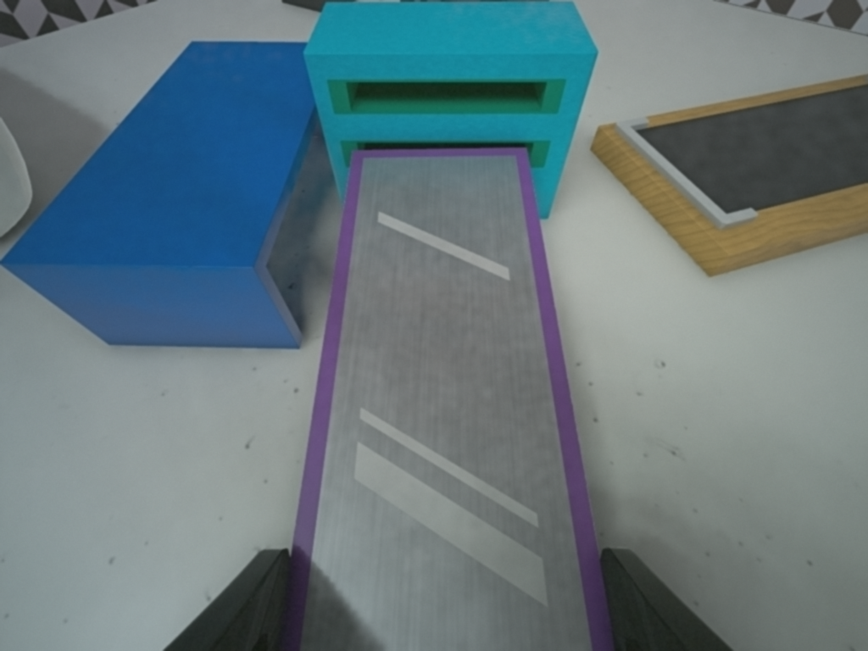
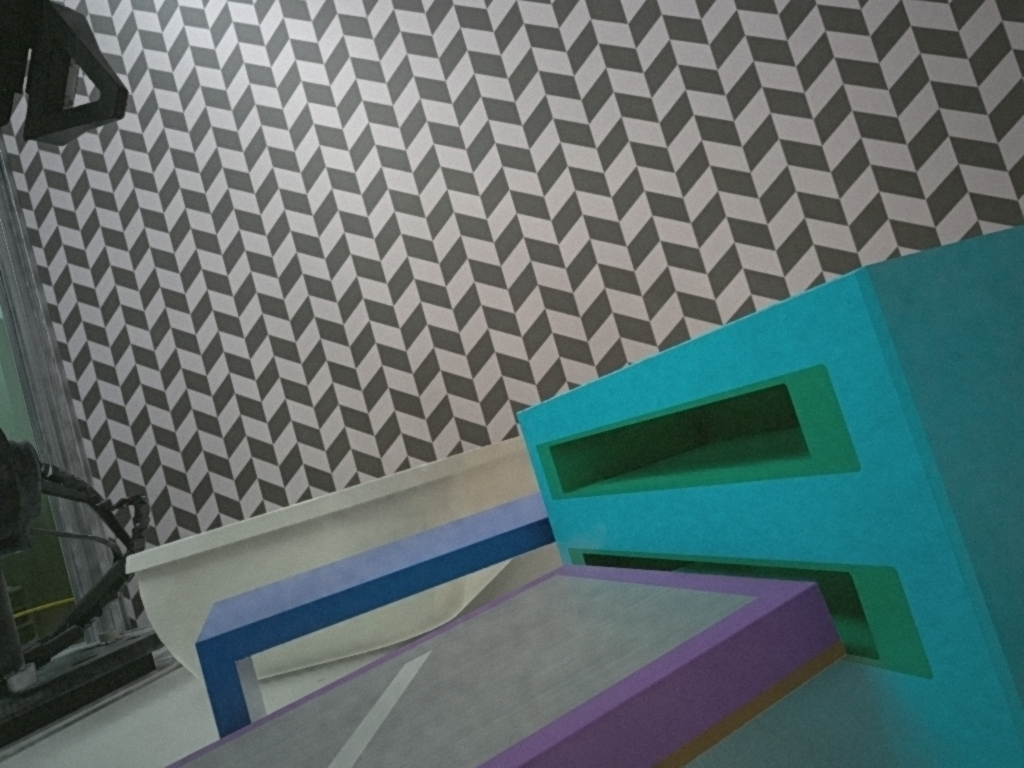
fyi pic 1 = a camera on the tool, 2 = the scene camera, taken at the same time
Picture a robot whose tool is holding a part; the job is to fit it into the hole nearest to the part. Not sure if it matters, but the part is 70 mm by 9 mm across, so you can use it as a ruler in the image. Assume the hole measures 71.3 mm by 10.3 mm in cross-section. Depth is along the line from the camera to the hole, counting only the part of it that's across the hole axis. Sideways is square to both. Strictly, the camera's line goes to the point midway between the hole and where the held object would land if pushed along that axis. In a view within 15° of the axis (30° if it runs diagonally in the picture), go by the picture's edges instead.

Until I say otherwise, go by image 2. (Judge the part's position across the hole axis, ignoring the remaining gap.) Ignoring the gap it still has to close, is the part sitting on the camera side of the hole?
No
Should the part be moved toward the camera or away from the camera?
toward the camera
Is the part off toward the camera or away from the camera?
away from the camera
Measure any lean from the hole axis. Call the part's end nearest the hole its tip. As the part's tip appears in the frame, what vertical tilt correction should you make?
Tip tilted down
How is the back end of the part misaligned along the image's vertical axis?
Tilted down
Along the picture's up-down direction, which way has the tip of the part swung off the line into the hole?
Upward
